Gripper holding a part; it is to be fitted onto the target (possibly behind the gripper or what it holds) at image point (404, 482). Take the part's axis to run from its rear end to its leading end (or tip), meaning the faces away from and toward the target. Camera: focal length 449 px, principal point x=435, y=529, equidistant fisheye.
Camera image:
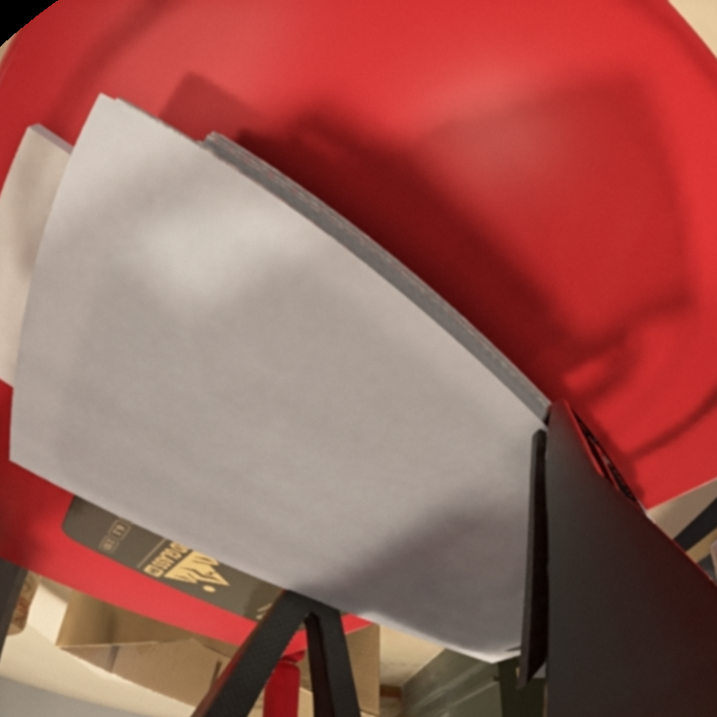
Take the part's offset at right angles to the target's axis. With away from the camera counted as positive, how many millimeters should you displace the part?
9 mm

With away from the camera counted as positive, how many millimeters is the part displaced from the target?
-9 mm

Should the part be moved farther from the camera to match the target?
Yes

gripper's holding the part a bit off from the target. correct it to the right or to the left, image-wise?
to the left

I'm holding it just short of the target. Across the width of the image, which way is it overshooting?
To the right.

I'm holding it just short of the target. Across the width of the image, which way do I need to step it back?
To the left.
